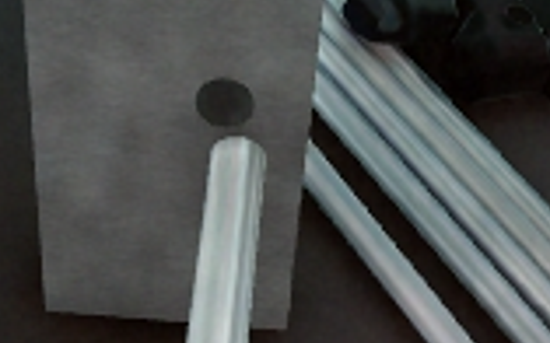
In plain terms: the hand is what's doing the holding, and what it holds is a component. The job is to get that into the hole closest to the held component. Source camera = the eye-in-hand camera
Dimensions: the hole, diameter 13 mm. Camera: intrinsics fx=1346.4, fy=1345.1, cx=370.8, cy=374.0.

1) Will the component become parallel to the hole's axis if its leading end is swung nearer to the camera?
no
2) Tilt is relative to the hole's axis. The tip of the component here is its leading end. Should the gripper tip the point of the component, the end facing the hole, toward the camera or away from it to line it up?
Away from it
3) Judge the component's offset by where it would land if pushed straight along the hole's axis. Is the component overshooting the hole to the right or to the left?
right
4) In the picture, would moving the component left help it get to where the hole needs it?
Yes
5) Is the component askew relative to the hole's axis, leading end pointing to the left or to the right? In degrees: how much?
1 degree right
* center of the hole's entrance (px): (224,103)
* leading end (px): (238,156)
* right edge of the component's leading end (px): (265,159)
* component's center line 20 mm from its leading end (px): (230,227)
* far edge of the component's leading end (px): (236,174)
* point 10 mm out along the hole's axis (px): (221,131)
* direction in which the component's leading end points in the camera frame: [0.03, -0.82, 0.57]
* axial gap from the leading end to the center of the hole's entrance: 17.1 mm
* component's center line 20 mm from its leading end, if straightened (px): (232,217)
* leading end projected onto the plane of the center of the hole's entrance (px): (243,107)
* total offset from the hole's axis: 4.1 mm
